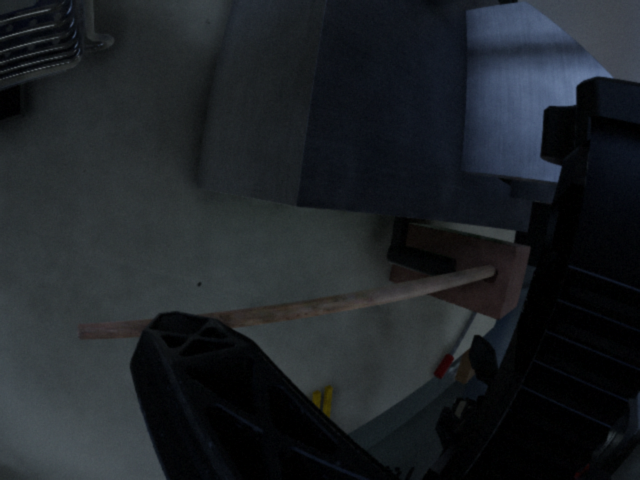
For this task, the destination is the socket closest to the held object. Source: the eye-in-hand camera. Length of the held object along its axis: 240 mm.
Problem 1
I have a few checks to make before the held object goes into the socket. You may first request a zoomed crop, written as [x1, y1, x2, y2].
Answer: [450, 210, 550, 310]
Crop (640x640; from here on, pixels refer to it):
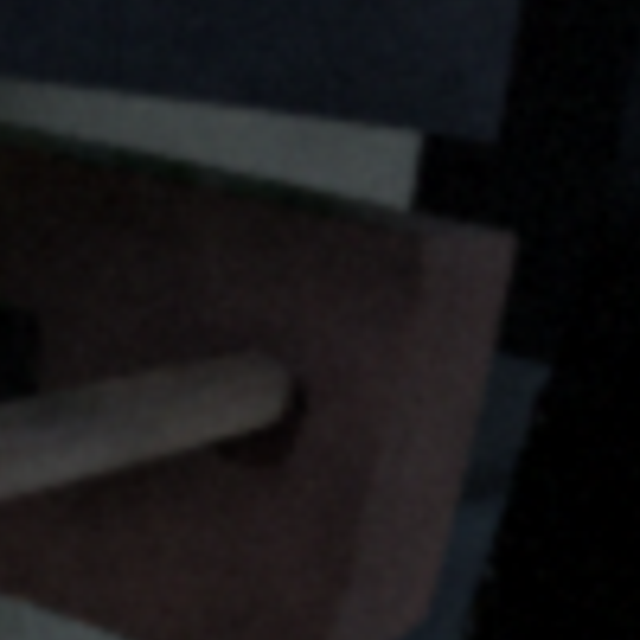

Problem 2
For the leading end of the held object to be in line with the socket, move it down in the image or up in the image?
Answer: Down

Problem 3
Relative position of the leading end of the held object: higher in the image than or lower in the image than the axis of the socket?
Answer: Higher

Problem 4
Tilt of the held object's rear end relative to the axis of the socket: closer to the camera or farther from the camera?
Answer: Farther

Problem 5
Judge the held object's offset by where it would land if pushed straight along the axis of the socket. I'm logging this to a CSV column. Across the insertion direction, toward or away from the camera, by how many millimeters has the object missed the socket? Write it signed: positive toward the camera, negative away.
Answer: 3

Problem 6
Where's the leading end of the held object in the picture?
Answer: [258, 387]

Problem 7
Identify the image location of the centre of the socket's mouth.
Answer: [254, 414]

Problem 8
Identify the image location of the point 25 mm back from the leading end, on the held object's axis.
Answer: [171, 409]

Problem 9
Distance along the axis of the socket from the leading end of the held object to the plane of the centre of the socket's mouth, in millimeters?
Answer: Can't tell exactly at this size: roughly 0 to 10 mm. A closer look would help.

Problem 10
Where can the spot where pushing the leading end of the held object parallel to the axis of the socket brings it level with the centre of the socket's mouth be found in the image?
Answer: [270, 384]

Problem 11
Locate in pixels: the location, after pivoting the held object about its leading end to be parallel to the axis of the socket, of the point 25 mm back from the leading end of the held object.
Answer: [190, 404]
